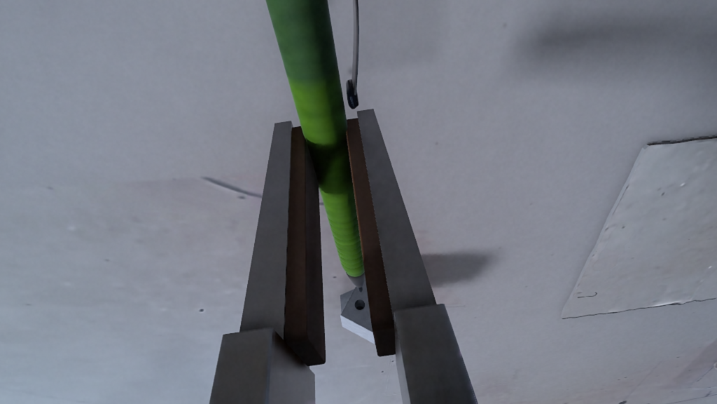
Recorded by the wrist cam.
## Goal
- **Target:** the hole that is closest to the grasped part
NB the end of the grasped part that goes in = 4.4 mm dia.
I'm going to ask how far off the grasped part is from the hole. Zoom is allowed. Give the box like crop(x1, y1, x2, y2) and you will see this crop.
crop(320, 250, 420, 350)
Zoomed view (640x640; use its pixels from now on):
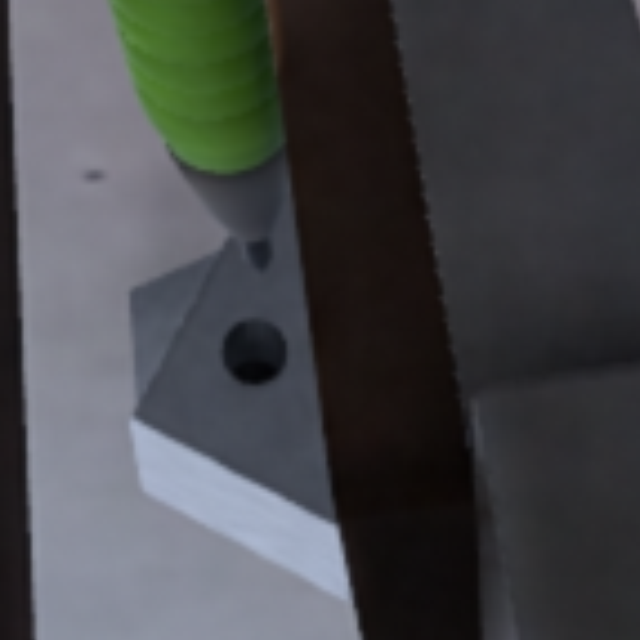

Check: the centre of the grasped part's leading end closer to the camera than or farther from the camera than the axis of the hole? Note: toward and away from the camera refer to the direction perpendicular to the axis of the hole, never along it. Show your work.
Leading end at (262,270), hole at (254,351)
Gap along the axis ≈ 25.4 mm
Pushed straight in, it lands at (263,383)
Its miss has a component of 31.6 px closer to the camera
Scale that way ≈ 13.17 px/mm
Offset = 31.6 / 13.17 = 2.4 mm
=> Closer

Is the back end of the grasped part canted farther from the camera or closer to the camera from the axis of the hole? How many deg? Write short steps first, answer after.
If it were straight, the grasped part would be seen about 19° from end-on
It's seen about 24° from end-on
Its back end leans 24 - 19 = 5° farther from the camera, so its leading end points closer to the camera
=> 5° farther

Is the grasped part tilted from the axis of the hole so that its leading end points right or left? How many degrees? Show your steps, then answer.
Leading end at (262,270)
30 mm back along its center line: (216,48)
If it were straight, that would be at (261,85)
The difference has a component of 45.1 px left
At about 18.3 px/mm, that's 45.1 / 18.3 = 2.5 mm
Its back end leans asin(2.5 / 30) = 5° that way, so its leading end points right
=> 5° right
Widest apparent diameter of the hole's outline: 66 px
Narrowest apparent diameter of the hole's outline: 65 px
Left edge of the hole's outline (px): (221,352)
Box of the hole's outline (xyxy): [221, 319, 287, 384]
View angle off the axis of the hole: 17°
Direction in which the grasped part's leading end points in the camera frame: [0.09, 0.62, 0.78]
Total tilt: 6°
